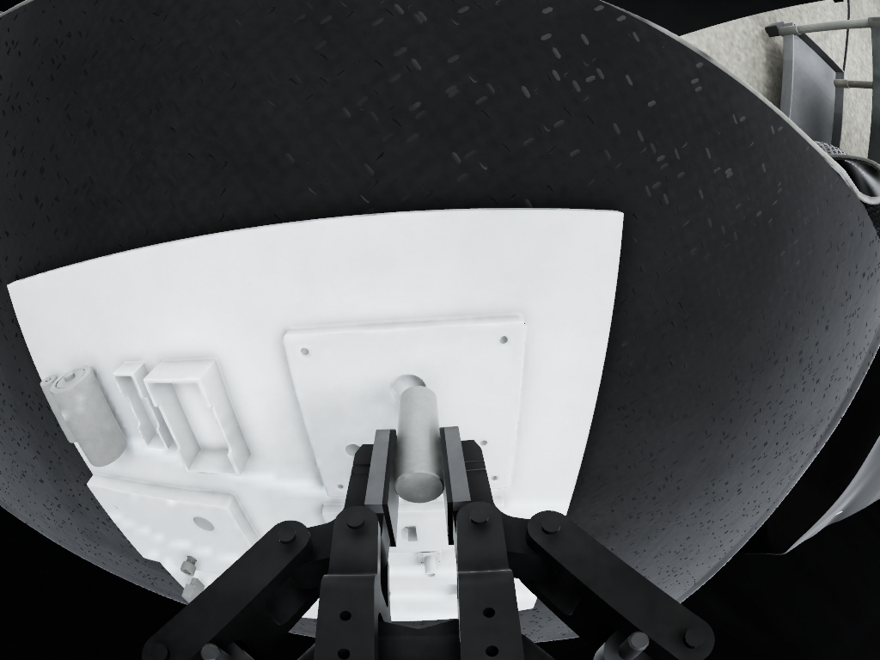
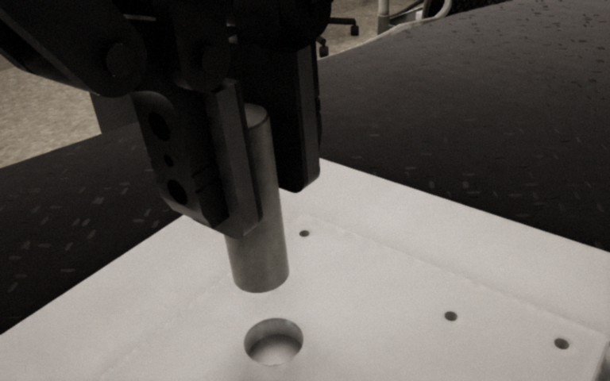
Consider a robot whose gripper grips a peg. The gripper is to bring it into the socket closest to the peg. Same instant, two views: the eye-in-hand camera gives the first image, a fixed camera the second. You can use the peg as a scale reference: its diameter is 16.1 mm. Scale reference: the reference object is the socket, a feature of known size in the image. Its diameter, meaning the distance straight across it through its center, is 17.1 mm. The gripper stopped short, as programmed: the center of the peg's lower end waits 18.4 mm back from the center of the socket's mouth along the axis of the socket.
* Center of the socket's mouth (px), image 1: [407, 390]
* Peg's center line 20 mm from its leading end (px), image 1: [418, 431]
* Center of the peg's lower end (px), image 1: [418, 401]
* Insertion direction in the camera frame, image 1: [-0.06, -0.43, 0.90]
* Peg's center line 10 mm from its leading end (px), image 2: [256, 247]
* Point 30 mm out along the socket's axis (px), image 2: [262, 261]
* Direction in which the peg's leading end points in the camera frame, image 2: [0.08, 0.83, 0.55]
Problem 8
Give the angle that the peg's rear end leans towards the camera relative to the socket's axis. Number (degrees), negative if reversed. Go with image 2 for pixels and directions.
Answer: 0
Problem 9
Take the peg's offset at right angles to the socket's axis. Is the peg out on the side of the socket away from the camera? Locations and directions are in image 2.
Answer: Yes
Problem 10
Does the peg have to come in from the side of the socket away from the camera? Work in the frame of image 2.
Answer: Yes
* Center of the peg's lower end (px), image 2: [261, 274]
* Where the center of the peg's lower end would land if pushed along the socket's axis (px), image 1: [417, 377]
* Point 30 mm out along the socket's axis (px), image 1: [407, 431]
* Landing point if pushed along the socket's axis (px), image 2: [268, 319]
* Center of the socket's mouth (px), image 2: [273, 340]
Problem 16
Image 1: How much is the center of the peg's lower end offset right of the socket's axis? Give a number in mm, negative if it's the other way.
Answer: 4.6
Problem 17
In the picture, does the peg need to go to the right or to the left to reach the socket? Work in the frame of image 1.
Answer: It needs to go to the left.
